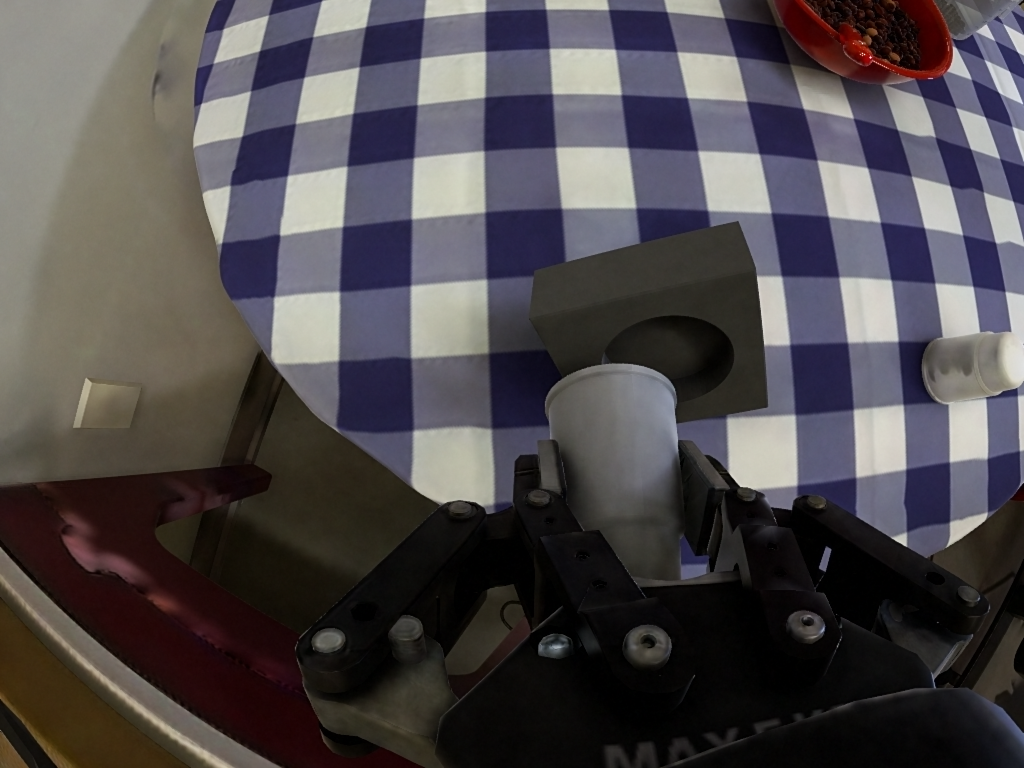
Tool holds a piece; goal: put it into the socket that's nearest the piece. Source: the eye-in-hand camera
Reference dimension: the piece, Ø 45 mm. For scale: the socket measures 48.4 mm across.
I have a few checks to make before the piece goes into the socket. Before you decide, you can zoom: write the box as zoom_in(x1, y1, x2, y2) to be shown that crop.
zoom_in(330, 220, 740, 630)
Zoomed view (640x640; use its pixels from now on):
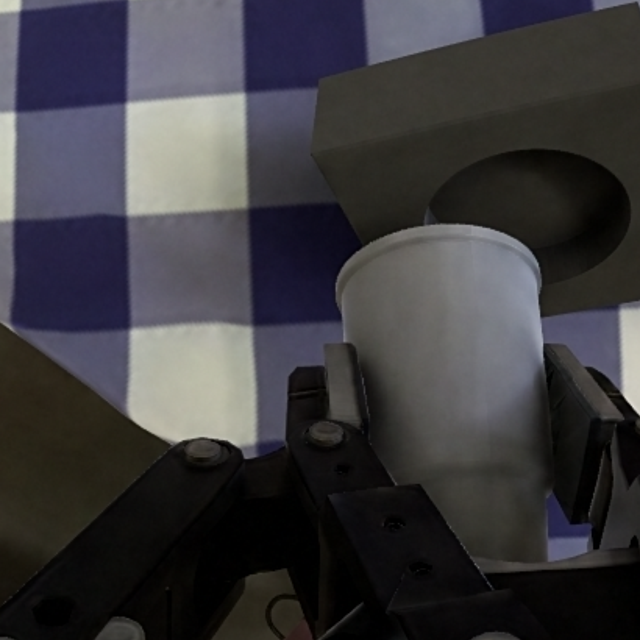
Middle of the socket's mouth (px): [528, 224]
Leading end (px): [438, 285]
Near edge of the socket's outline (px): [527, 149]
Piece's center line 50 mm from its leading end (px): [454, 506]
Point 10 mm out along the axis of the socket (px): [532, 259]
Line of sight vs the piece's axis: 57°
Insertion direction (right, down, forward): [0.11, -0.78, 0.61]
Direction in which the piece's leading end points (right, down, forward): [0.03, -0.82, 0.58]
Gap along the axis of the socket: 16.1 mm
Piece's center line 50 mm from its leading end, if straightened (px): [436, 501]
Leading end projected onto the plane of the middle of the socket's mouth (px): [437, 229]

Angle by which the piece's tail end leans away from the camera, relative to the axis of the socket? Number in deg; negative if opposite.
4

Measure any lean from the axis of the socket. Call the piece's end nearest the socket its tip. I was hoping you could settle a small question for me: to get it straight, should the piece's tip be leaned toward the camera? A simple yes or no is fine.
No

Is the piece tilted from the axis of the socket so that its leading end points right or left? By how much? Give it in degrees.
Left, 4°

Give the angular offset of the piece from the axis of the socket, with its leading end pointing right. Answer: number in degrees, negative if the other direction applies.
-4
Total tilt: 5°
